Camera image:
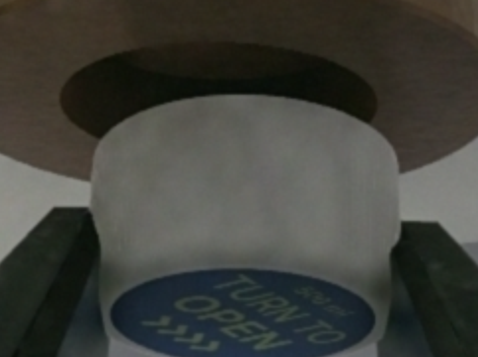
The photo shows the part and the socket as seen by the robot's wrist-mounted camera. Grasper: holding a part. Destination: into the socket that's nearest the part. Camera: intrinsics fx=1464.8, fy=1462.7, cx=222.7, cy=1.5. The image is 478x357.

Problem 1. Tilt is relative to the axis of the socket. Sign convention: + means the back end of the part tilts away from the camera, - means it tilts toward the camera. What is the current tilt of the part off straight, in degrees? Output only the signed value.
-7
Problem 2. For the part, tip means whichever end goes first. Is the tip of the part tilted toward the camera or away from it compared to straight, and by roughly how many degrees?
Away from the camera, 7°
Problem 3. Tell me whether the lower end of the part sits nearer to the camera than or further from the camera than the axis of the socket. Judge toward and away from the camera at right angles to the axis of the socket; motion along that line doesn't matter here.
further
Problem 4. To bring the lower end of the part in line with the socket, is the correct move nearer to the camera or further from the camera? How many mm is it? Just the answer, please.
nearer, 4.3 mm
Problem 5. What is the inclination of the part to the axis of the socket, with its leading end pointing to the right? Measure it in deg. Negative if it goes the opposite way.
0
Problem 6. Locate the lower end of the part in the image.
(245, 167)
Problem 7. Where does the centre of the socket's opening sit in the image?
(218, 107)
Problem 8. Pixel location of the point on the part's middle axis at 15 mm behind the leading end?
(242, 311)
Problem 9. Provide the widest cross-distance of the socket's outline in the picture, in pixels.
318 px
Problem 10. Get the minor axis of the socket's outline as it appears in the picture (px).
119 px
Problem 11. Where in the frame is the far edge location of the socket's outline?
(218, 161)
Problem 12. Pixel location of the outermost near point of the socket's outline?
(217, 41)
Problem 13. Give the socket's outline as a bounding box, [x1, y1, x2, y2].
[59, 42, 377, 160]
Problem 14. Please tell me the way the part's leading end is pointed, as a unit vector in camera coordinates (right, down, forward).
[0.02, -0.84, 0.55]
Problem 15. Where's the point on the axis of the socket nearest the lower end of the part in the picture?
(217, 152)
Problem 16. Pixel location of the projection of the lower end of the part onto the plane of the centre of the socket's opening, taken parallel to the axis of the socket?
(245, 123)
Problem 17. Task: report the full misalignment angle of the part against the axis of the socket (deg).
7°
